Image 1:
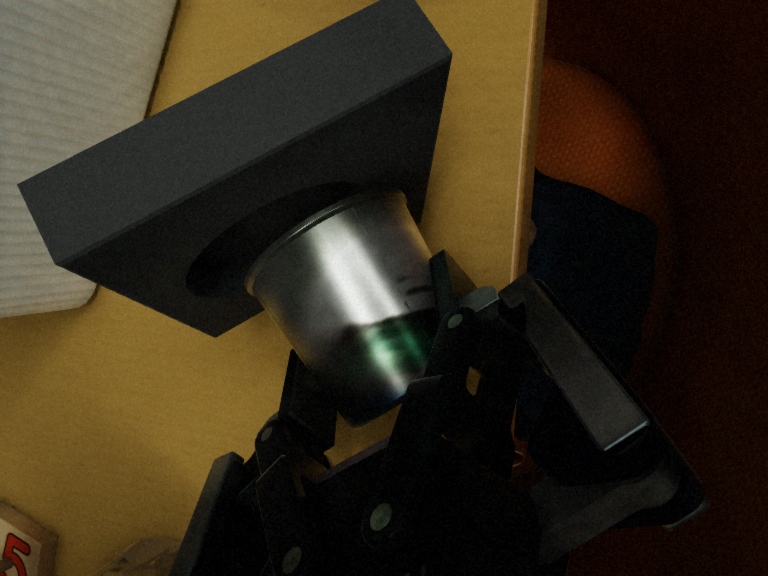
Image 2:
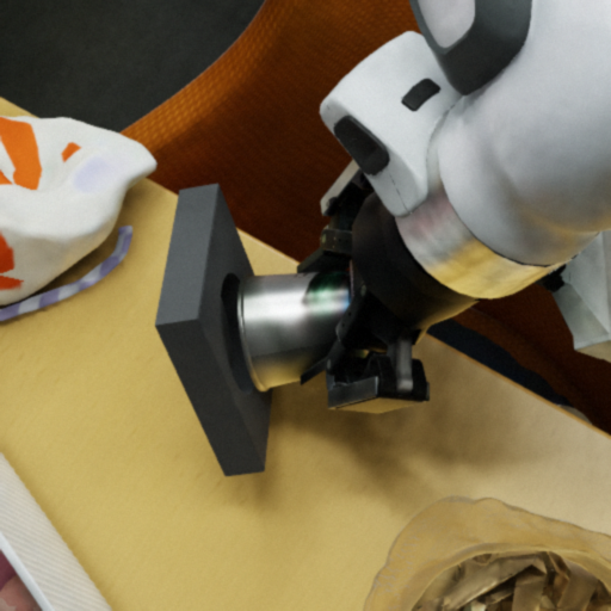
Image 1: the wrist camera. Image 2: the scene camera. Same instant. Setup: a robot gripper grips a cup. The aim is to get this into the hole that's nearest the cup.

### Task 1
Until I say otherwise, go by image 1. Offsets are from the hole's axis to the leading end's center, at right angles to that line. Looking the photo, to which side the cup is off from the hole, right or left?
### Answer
Right
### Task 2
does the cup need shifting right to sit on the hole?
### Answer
no
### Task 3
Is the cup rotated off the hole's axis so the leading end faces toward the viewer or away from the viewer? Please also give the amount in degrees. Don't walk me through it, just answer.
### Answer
toward, 1°
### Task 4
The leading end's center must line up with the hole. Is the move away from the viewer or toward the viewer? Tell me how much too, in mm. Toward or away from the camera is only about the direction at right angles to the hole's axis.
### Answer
toward, 15.5 mm
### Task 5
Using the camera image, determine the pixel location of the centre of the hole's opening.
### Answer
(281, 244)
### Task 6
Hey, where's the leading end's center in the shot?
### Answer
(327, 243)
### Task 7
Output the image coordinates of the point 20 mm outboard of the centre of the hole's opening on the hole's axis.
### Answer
(309, 292)
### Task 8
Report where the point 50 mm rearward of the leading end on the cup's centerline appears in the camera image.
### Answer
(397, 358)
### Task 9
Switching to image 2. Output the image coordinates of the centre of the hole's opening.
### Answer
(239, 333)
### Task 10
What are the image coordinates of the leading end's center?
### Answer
(254, 332)
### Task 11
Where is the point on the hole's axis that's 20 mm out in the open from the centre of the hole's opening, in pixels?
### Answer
(273, 328)
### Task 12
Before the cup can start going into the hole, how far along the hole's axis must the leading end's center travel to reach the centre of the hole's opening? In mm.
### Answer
3.0 mm
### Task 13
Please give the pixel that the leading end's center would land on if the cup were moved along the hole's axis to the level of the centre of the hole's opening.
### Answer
(249, 333)
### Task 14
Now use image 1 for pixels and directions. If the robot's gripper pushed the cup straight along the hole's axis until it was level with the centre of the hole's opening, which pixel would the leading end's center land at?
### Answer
(323, 237)
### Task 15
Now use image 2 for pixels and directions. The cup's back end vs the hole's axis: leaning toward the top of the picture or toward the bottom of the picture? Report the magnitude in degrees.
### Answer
0°
